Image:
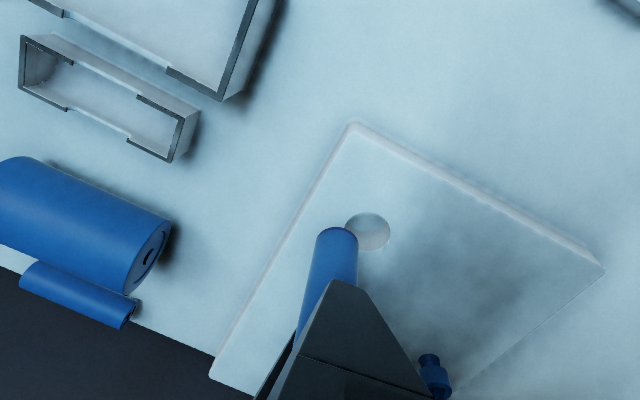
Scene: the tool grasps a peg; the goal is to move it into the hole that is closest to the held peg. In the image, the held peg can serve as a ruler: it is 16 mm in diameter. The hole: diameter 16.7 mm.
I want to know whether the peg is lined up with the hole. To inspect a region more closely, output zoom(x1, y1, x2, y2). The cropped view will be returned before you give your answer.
zoom(230, 150, 400, 320)
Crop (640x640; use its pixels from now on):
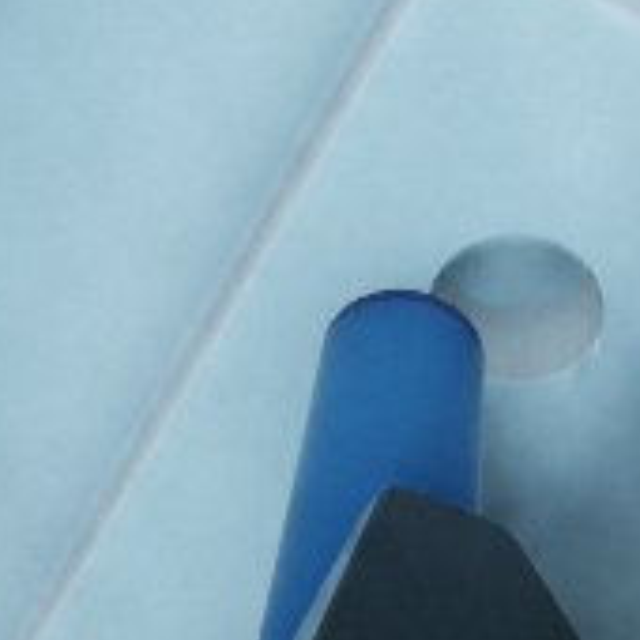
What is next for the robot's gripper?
Move the peg 11 mm right and 5 mm to the near side. Then slide it straight in.
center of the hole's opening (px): [515, 312]
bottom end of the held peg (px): [403, 355]
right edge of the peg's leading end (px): [484, 360]
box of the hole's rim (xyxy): [429, 238, 602, 383]
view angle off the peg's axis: 35.8°
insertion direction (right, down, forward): [0.11, -0.46, 0.88]
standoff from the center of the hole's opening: 1 mm
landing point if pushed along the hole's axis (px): [403, 348]
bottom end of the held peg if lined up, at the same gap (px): [515, 318]
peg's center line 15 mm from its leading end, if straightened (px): [392, 452]
